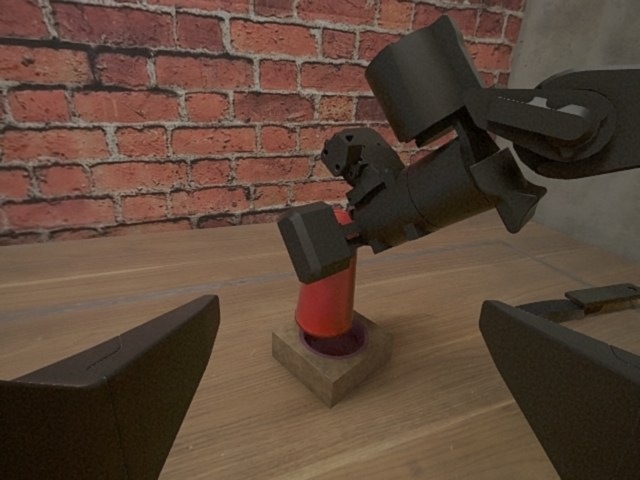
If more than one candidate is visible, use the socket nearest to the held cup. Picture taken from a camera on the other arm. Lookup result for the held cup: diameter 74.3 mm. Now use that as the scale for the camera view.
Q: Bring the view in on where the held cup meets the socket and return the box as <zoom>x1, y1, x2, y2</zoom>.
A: <zoom>270, 270, 410, 410</zoom>
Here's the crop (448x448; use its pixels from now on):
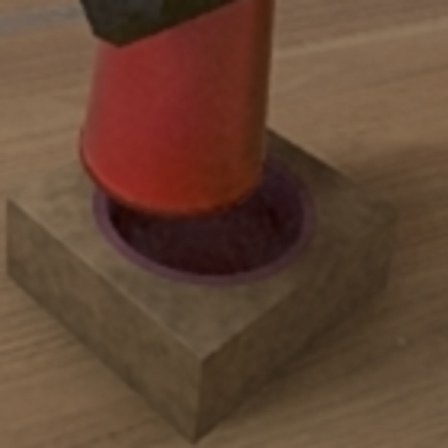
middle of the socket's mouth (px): [204, 203]
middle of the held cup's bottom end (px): [172, 150]
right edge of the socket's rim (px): [303, 213]
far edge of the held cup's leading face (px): [178, 92]
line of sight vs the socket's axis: 50 degrees
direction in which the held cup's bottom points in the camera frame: [-0.09, 0.88, 0.47]
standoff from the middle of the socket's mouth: 24.0 mm
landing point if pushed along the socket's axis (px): [168, 199]
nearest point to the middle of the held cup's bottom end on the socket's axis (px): [209, 155]
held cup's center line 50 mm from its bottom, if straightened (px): [180, 43]
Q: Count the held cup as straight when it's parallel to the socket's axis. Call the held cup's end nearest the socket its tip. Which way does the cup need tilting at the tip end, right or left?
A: Right
